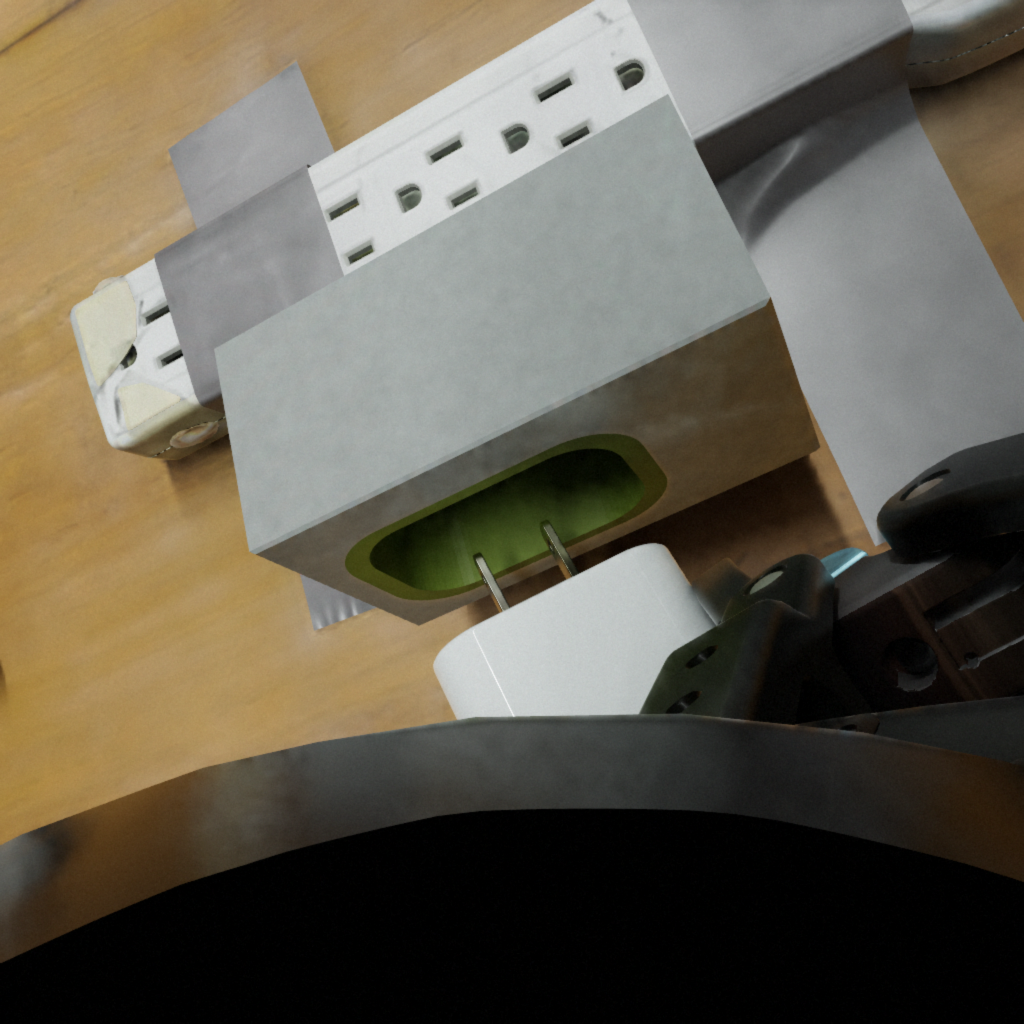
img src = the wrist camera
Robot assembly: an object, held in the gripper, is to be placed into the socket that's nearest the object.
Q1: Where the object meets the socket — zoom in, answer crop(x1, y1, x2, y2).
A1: crop(110, 270, 690, 850)
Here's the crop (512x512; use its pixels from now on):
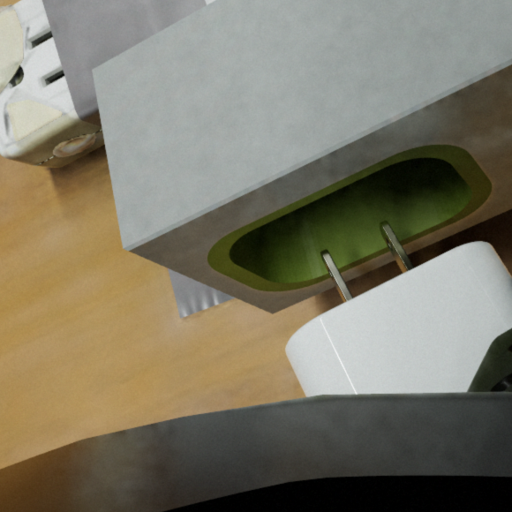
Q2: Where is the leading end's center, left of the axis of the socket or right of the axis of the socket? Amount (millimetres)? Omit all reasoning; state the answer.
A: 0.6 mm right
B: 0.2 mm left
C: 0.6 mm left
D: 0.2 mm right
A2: C
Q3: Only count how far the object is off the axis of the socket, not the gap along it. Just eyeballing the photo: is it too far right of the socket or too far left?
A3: It's too far left.
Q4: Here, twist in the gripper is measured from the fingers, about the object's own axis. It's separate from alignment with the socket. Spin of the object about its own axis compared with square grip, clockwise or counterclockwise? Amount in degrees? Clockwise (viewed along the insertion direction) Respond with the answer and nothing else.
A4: clockwise, 18°
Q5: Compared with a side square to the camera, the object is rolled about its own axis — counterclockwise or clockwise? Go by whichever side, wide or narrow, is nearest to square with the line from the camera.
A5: clockwise
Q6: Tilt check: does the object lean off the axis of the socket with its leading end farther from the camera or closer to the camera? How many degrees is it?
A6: farther, 1°
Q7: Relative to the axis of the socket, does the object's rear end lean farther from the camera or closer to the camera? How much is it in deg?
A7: closer, 1°
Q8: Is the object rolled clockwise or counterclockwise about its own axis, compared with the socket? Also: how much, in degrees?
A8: clockwise, 19°
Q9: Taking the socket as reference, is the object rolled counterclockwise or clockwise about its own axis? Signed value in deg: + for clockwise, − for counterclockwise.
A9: 19
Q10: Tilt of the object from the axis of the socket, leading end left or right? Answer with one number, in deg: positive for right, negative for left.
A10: -11
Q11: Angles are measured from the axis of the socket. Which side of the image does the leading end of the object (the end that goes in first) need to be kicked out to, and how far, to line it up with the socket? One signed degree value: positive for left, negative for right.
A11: -11°
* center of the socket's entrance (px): (352, 226)
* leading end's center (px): (353, 239)
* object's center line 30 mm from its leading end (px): (427, 372)
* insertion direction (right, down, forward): [-0.27, -0.86, 0.43]
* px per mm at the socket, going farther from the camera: 2.2
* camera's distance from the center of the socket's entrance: 16.7 cm
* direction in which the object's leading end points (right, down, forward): [-0.44, -0.78, 0.44]
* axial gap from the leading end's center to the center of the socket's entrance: 2.7 mm
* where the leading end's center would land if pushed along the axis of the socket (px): (349, 226)
